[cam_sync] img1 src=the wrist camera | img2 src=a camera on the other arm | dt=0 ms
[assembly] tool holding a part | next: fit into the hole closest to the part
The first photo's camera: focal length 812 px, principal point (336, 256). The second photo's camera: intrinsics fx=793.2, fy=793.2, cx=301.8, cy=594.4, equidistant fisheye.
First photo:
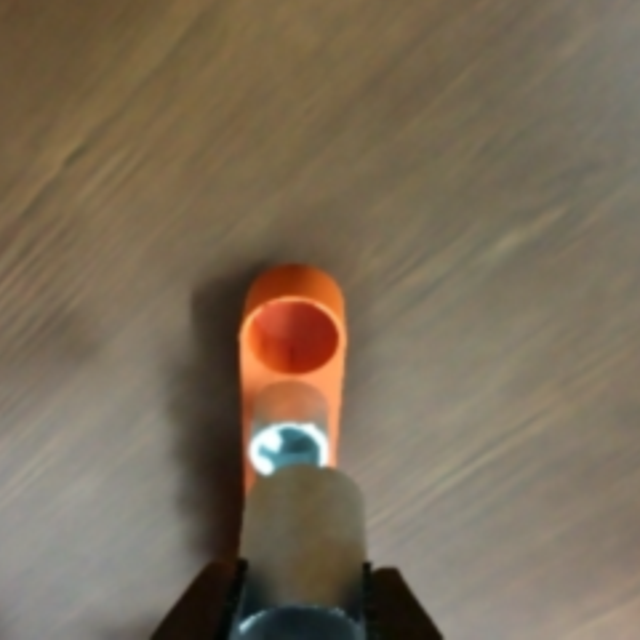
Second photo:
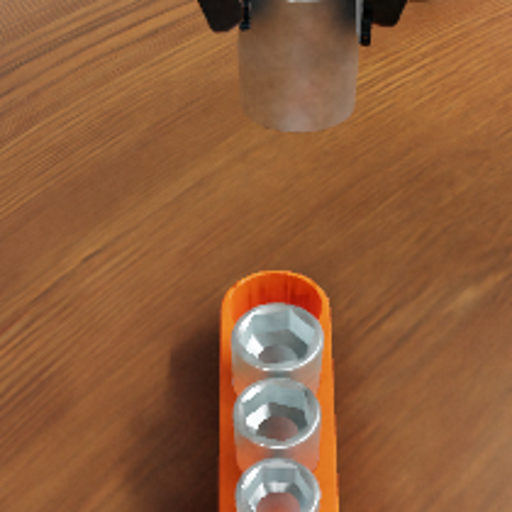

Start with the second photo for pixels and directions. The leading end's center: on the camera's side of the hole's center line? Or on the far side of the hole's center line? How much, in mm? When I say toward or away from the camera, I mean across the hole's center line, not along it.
far side, 2 mm
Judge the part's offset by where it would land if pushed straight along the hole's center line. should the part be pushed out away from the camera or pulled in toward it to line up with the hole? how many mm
pulled in toward the camera, 2 mm
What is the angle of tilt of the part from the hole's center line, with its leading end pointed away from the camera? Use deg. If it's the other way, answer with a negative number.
0
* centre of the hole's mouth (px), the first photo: (292, 338)
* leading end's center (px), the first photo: (305, 503)
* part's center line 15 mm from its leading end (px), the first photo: (302, 603)
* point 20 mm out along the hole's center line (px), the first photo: (287, 415)
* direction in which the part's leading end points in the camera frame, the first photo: [-0.01, -0.51, 0.86]
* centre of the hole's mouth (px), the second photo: (275, 304)
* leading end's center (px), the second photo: (296, 104)
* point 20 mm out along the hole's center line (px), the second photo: (274, 218)
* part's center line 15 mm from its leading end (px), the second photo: (300, 12)
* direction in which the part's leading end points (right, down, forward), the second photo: [-0.03, 0.37, 0.93]
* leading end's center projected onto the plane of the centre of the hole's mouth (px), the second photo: (292, 294)
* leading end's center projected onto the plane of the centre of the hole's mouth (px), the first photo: (310, 328)
